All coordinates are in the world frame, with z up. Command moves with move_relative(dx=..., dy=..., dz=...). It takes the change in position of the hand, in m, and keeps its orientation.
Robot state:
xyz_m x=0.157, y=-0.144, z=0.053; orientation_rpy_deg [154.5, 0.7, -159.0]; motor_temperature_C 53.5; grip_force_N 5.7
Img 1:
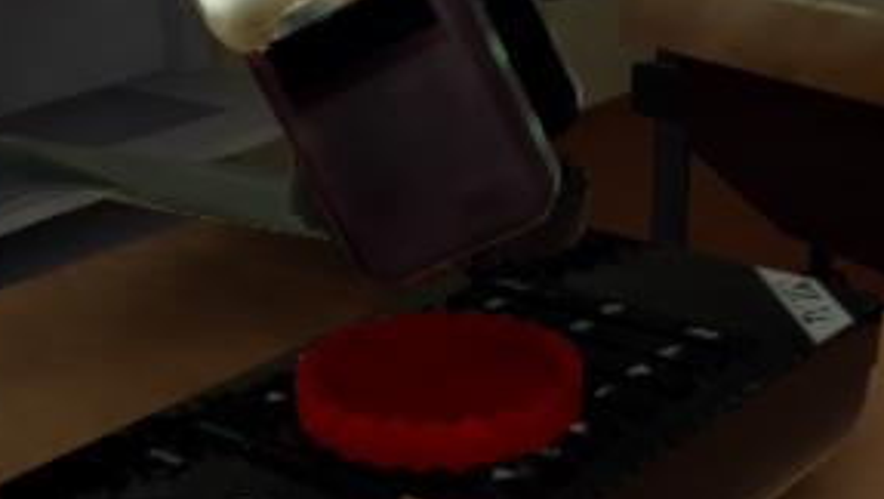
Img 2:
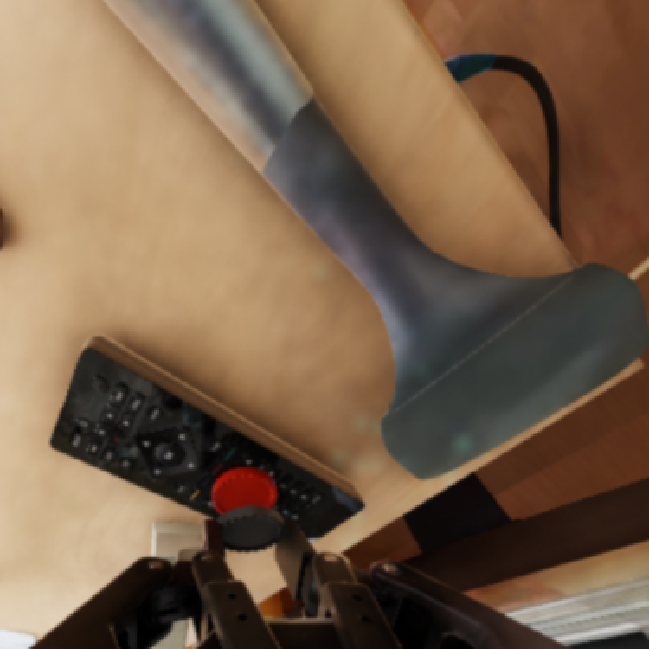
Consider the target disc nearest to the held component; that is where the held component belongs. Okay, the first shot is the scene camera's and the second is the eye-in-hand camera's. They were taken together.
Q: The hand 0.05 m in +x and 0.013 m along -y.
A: move_relative(dx=0.050, dy=-0.013, dz=0.000)
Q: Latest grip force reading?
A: 5.7 N
